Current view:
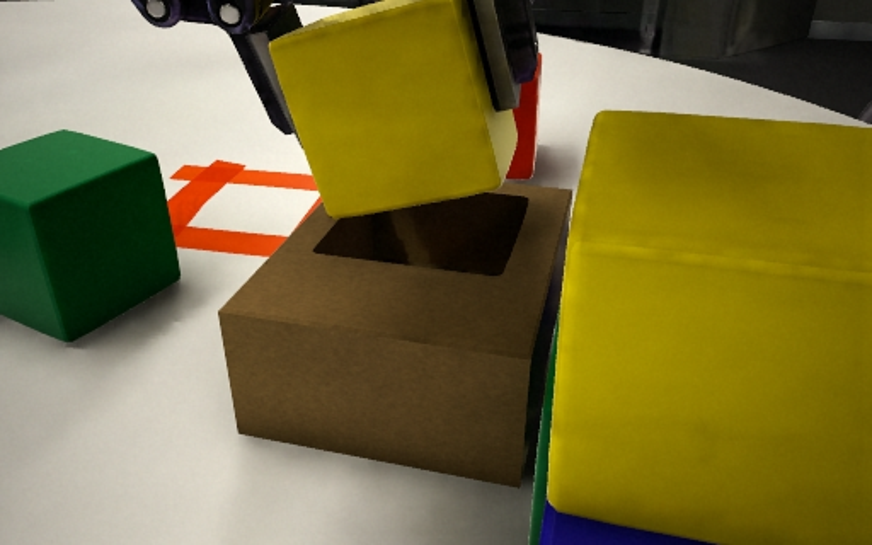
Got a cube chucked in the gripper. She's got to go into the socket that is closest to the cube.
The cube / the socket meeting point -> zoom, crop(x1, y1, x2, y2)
crop(230, 0, 670, 440)
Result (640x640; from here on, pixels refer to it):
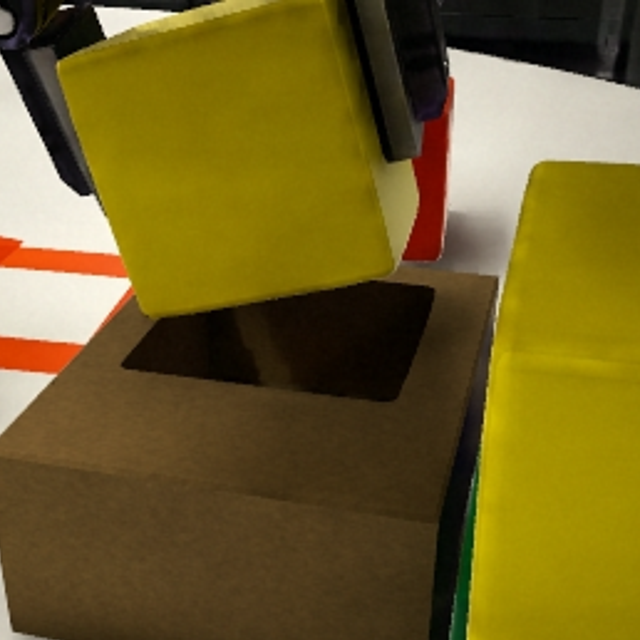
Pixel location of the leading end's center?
(292, 259)
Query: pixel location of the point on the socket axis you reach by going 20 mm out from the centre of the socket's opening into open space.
(290, 234)
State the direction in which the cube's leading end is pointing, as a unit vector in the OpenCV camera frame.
[0.25, 0.89, 0.39]
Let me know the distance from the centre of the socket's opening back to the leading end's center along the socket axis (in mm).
14.4 mm
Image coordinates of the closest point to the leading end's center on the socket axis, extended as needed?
(290, 260)
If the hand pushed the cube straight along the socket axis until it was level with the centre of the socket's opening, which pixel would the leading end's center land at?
(292, 323)
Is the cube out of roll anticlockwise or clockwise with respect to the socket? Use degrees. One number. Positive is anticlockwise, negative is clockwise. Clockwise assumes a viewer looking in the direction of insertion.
4
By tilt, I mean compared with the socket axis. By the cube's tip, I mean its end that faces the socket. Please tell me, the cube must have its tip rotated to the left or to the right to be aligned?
To the left.
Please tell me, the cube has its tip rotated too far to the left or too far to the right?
Too far to the right.
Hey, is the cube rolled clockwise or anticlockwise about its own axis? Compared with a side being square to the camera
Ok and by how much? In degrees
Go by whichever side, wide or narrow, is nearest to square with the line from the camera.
Clockwise, 16°
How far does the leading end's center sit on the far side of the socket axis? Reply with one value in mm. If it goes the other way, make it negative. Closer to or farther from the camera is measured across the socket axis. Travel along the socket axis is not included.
0.7
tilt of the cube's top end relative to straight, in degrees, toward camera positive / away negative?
-6°
